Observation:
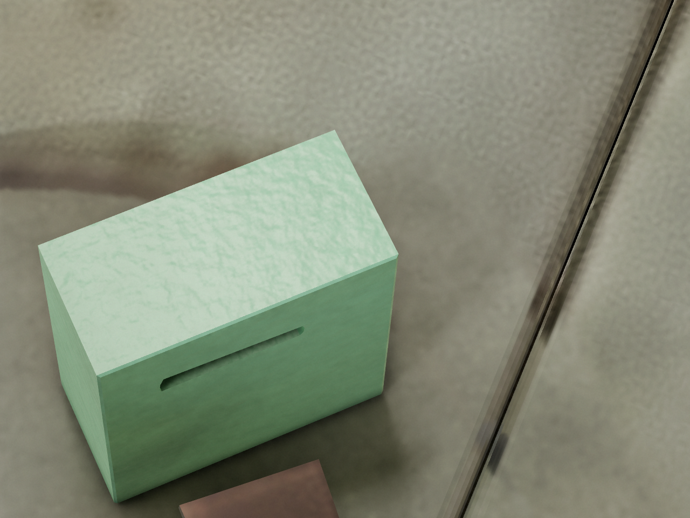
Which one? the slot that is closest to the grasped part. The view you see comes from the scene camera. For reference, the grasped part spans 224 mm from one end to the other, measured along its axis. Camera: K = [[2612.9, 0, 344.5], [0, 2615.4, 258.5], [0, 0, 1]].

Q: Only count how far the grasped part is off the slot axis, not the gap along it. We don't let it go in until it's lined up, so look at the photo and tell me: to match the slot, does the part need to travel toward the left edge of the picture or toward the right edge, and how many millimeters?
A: Toward the right edge, 8.1 mm
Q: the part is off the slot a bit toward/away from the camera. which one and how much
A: toward, 1.2 mm
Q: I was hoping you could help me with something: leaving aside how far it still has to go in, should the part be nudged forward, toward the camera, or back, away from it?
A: back
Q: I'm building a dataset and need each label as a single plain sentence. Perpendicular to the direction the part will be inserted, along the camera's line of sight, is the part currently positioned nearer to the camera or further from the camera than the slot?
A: It is positioned nearer to the camera.
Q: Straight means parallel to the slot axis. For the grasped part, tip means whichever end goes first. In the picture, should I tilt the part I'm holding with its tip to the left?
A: Yes
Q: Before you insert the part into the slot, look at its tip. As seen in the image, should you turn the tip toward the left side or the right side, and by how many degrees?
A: The left side, 4.7 degrees
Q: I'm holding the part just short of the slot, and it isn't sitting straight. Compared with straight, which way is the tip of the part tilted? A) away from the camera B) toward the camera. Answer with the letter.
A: B
